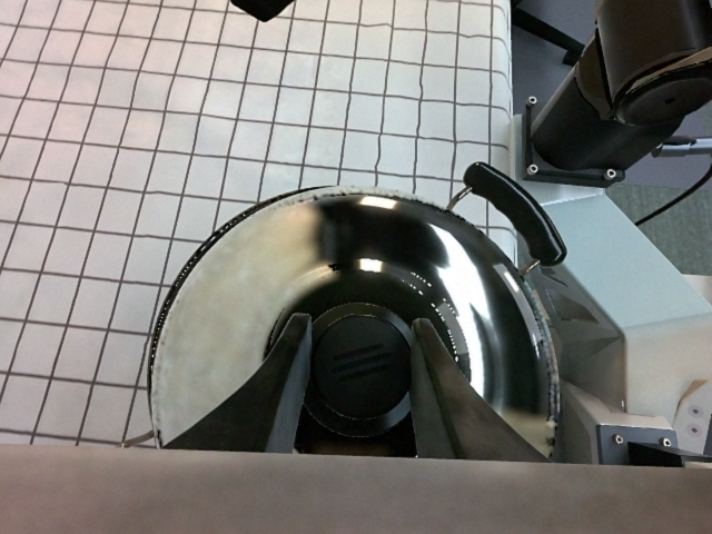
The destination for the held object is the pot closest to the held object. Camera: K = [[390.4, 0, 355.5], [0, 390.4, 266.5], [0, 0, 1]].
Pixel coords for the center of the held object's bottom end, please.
[356, 368]
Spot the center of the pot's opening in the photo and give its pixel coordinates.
[336, 355]
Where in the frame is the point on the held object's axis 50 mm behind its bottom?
[359, 365]
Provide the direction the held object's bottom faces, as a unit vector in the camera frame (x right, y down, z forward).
[-0.02, 0.28, 0.96]
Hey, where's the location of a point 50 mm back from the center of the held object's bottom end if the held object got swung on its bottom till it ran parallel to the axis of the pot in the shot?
[358, 367]
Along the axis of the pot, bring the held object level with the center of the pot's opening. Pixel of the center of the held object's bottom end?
[356, 368]
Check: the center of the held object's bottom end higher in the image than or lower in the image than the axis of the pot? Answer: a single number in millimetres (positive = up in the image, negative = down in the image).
-8
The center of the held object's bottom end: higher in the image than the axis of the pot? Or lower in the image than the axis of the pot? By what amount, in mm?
lower, 8 mm
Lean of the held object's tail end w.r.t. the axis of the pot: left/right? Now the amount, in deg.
0 degrees
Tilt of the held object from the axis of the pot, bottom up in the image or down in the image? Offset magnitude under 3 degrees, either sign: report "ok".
ok
